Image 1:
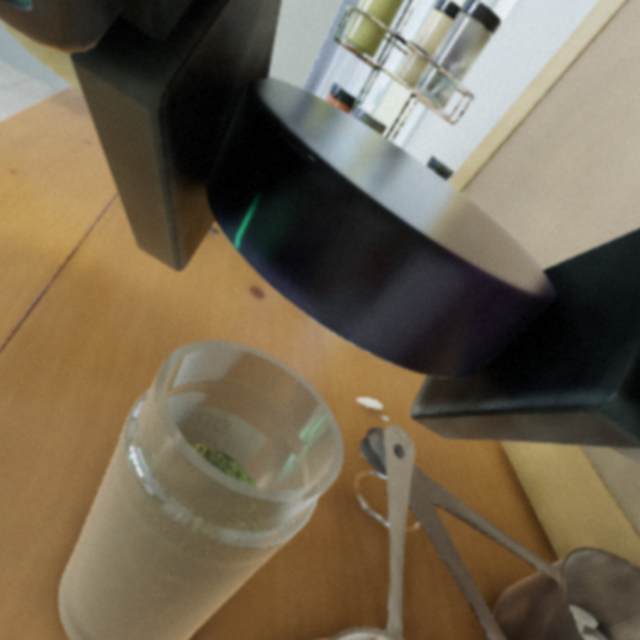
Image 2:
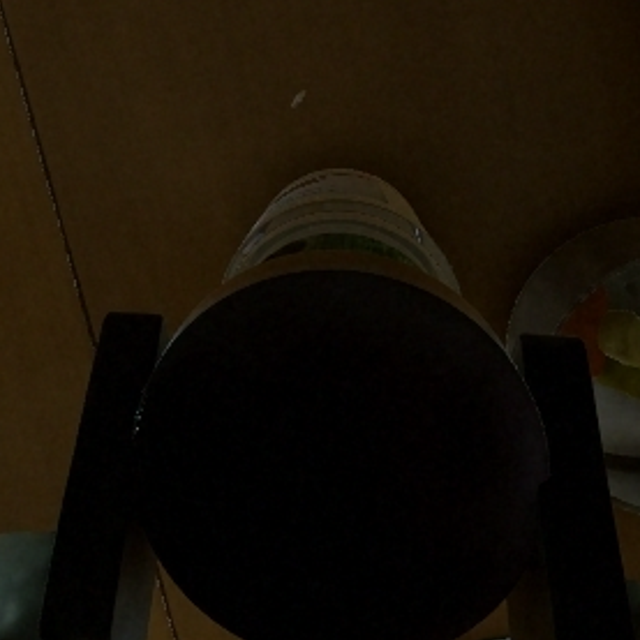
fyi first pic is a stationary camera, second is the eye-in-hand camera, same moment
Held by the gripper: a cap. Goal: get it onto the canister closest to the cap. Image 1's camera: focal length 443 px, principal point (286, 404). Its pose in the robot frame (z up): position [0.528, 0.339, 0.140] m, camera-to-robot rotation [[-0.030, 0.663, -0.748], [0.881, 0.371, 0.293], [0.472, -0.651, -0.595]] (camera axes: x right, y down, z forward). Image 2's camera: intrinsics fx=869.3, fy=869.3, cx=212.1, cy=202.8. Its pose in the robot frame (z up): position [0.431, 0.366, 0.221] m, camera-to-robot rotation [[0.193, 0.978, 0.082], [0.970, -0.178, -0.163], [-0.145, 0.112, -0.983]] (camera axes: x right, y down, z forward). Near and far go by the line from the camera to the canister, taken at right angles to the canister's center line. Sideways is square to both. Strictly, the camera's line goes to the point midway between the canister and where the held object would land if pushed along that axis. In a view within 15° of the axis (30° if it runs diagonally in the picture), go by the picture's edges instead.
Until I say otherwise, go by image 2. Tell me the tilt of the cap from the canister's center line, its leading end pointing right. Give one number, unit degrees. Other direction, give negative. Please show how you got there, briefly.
Leading end at (333, 432)
10 mm back along its center line: (333, 468)
If it were straight, that would be at (333, 466)
The difference has a component of 0.2 px right
At about 9.44 px/mm, that's 0.2 / 9.44 = 0.0 mm
Its rear end leans asin(0.0 / 10) = 0° that way
=> 0
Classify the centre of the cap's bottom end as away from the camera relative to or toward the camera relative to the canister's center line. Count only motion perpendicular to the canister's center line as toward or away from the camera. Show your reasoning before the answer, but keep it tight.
Image 2: leading end at (333, 432), canister at (337, 341)
Image 1: leading end at (356, 262), canister at (256, 411)
Let g be the gap along the axis, d the offset away from image 2's camera, and s the offset to the right in image 2
s ≈ -0.3 mm
In image 2 it looks 10.7 mm out along the axis: 0.26 g + 0.96 d = 10.7
In image 1 it looks 24.7 mm out along the axis: 0.77 g - 0.63 d + 0.08 s = 24.7
Solving: g = 33.7 mm, d = 2.0 mm
=> away
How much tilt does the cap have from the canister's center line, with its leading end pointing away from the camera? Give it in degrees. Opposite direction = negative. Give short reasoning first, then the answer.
Leading end at (333, 432)
10 mm back along its center line: (333, 468)
If it were straight, that would be at (333, 466)
The difference has a component of 1.4 px away from the camera
At about 8.96 px/mm, that's 1.4 / 8.96 = 0.2 mm
Its rear end leans asin(0.2 / 10) = 1° that way, so its leading end points toward the camera
=> -1
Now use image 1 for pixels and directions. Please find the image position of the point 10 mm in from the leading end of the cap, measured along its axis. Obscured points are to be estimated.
(401, 195)
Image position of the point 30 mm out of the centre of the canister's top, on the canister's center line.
(345, 280)
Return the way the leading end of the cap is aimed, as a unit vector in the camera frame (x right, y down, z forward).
[-0.47, 0.64, 0.61]
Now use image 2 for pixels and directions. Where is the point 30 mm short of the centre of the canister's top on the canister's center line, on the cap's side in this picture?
(336, 406)
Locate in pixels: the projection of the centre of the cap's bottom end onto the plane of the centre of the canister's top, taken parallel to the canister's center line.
(335, 352)
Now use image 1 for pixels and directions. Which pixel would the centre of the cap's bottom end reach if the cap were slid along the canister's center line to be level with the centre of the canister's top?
(252, 416)
